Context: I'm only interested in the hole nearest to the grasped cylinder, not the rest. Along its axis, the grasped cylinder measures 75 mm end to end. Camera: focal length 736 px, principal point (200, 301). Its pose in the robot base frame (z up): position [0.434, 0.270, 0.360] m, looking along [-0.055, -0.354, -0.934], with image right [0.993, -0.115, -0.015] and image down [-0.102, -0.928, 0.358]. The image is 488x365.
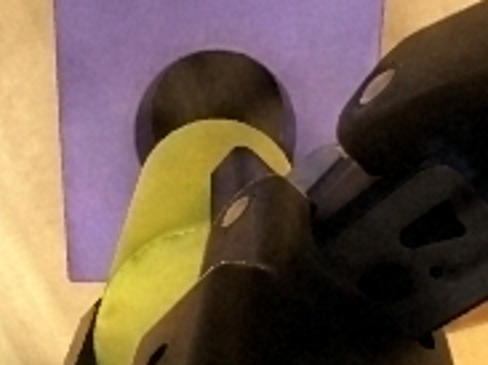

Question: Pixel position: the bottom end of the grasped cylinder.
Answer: (216, 199)

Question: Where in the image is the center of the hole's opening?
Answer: (215, 135)

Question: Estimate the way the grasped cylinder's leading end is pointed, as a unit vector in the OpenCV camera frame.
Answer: [0.02, -0.42, 0.91]

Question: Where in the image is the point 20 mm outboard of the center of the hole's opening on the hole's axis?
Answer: (216, 149)

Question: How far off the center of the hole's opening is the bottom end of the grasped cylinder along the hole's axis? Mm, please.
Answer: Unclear from nearly end-on: about 0 to 9 mm. A look from the side would settle it.

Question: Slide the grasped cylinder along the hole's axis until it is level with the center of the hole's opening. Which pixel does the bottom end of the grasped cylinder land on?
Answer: (216, 193)

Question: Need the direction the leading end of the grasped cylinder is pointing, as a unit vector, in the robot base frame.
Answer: [0.01, 0.07, -1.00]

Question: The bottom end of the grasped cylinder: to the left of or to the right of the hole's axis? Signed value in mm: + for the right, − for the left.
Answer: +0.3

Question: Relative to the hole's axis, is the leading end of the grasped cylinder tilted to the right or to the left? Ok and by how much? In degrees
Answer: 0°

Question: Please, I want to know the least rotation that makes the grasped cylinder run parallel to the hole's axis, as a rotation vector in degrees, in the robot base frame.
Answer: [-4, 0, 0]

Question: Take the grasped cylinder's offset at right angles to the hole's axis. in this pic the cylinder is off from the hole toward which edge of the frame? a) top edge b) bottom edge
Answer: b

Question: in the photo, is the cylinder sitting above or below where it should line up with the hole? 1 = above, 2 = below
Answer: 2

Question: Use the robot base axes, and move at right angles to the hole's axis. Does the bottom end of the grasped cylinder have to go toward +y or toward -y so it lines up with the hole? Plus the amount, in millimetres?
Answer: 14.1 mm +y

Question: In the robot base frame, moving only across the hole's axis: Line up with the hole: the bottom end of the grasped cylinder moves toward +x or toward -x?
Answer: +x
